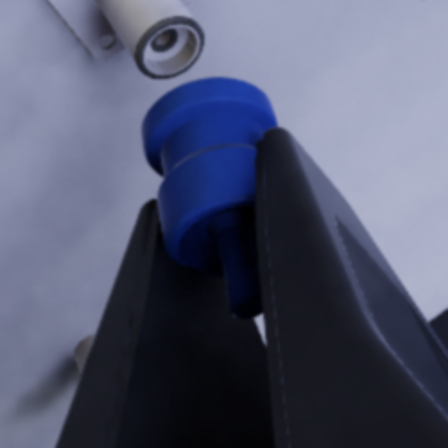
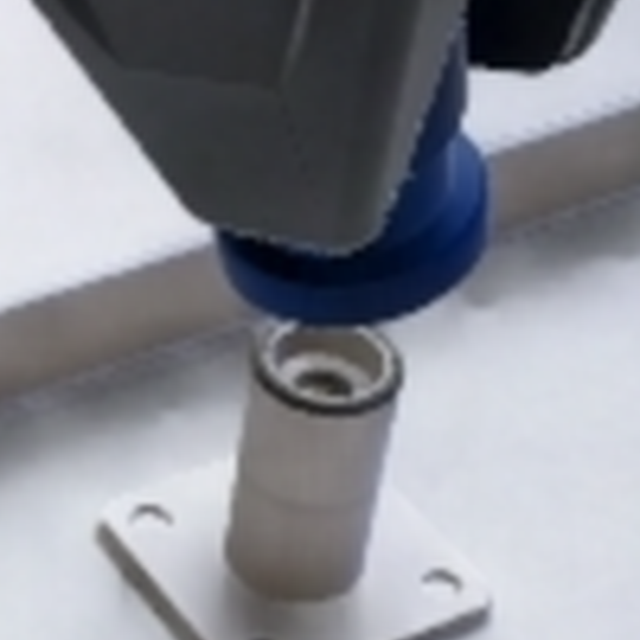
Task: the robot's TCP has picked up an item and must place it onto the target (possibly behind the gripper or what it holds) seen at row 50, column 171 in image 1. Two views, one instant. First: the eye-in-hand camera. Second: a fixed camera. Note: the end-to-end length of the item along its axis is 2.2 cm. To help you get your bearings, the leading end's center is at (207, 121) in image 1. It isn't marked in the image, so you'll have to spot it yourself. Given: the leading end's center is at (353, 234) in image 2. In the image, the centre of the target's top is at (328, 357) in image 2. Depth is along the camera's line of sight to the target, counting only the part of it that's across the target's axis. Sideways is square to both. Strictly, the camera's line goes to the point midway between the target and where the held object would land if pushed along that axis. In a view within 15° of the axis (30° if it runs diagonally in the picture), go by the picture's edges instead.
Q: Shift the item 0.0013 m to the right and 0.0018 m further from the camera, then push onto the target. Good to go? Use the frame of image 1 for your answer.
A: Not yet. That move goes the wrong way. Tilt the item's rear end 16° to the right, pivoting on its leading end. Shift the item 0.0013 m to the right and 0.0018 m nearer to the camera. Then guide it straight on.
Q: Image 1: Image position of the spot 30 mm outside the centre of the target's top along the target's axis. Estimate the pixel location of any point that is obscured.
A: (309, 245)
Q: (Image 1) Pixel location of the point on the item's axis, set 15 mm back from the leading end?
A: (235, 243)
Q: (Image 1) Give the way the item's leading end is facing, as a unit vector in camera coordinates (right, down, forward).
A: [-0.17, -0.68, 0.71]
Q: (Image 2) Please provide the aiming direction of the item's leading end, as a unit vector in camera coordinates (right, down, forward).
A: [0.22, 0.61, 0.76]
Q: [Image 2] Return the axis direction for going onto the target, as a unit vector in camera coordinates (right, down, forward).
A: [-0.03, 0.71, 0.70]
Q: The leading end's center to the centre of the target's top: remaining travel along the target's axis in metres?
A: 0.0101 m
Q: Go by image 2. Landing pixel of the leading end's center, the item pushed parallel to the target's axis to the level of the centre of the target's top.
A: (327, 383)
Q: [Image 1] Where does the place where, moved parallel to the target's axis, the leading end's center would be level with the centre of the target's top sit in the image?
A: (169, 66)
